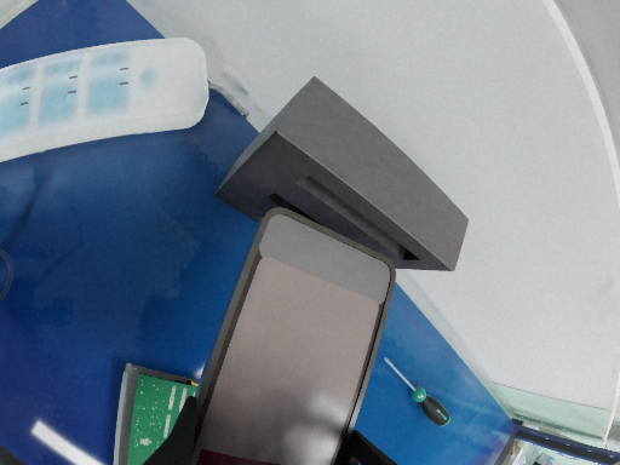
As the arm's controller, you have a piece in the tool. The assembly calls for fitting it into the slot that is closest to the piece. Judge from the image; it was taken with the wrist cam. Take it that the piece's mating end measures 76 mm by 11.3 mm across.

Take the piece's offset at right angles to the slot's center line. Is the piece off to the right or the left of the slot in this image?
The left

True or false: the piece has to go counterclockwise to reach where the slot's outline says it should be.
False.

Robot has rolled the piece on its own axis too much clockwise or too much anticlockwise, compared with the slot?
anticlockwise

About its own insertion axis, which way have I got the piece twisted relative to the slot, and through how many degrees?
Counterclockwise, through 7.0 degrees.

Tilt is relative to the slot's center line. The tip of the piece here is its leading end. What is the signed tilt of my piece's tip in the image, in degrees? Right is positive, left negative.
-8.1°

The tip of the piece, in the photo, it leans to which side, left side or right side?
left

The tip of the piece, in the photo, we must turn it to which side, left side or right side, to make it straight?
right

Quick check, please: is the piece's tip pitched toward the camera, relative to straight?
No
